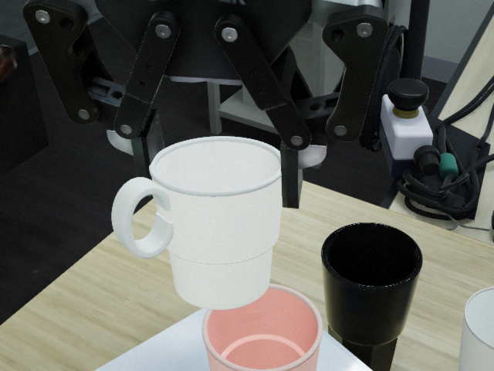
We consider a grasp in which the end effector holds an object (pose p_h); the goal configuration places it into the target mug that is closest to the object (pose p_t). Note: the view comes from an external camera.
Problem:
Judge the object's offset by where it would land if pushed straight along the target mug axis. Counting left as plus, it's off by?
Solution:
19 mm

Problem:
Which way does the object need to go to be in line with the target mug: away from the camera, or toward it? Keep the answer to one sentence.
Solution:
It needs to go toward the camera.

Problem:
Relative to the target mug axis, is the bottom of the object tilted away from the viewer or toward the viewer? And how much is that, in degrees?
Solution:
toward, 10.1 degrees

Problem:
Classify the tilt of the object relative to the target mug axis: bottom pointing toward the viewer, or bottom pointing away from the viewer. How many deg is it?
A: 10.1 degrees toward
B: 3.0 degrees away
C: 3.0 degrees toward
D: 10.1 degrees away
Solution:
A

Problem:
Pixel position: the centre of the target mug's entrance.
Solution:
[262, 324]

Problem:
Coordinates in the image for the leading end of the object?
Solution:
[222, 283]

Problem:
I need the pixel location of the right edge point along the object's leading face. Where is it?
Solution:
[269, 282]

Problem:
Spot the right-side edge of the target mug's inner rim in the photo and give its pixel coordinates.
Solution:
[317, 322]

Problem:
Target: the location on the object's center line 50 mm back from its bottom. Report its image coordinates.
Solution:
[218, 193]

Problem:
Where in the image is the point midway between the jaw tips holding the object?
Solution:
[222, 197]

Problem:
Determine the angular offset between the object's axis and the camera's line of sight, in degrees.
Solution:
56.5 degrees

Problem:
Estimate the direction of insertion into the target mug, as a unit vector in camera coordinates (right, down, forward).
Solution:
[0.03, 0.81, 0.59]

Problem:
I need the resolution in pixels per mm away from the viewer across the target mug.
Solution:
1.4

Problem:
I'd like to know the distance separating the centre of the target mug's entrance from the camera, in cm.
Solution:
38.6 cm

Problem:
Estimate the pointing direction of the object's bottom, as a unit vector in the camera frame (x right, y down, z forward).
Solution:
[0.02, 0.90, 0.44]

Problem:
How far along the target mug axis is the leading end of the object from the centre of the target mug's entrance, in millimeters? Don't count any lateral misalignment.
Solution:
28 mm

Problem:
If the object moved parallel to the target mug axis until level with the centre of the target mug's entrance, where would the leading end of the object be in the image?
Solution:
[224, 322]
